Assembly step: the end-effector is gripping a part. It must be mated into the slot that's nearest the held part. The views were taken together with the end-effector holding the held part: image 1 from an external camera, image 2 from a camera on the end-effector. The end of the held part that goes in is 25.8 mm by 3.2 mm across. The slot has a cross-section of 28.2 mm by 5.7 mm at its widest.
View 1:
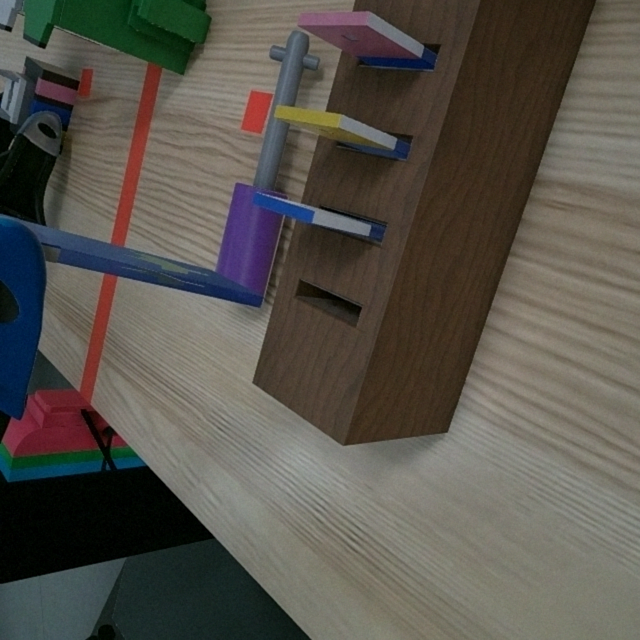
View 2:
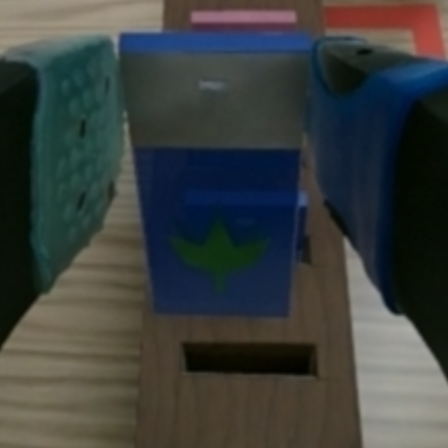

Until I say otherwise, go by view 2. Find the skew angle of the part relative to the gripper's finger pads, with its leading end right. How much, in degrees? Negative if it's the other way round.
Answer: -1
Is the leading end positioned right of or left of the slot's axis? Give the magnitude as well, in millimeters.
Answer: 5.0 mm left
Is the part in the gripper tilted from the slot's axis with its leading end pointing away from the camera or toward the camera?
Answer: toward
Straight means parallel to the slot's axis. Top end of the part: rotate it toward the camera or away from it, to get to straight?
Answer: Toward
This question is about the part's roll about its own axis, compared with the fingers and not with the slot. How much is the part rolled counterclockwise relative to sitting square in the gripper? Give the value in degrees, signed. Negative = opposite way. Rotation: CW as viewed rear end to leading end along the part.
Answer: -1
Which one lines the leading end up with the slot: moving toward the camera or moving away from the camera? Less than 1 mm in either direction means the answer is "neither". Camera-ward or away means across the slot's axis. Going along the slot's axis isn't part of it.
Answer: neither
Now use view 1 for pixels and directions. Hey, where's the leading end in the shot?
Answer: (234, 288)
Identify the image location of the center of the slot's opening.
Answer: (325, 300)
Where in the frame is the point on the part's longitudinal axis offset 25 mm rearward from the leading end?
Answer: (155, 268)
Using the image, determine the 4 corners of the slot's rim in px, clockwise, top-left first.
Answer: (298, 277), (361, 305), (355, 326), (292, 296)
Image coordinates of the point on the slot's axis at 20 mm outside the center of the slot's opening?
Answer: (275, 295)
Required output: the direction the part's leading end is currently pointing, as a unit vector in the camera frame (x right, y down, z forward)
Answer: [0.67, 0.15, 0.72]
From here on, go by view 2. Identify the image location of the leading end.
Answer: (221, 308)
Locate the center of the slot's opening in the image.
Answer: (247, 359)
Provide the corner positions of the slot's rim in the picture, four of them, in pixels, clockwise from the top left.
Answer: (180, 341), (314, 345), (316, 377), (179, 373)
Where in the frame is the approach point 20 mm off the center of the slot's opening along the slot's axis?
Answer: (247, 326)
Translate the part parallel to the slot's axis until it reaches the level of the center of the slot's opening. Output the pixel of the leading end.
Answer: (224, 361)
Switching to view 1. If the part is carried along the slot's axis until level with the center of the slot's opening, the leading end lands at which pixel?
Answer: (314, 297)
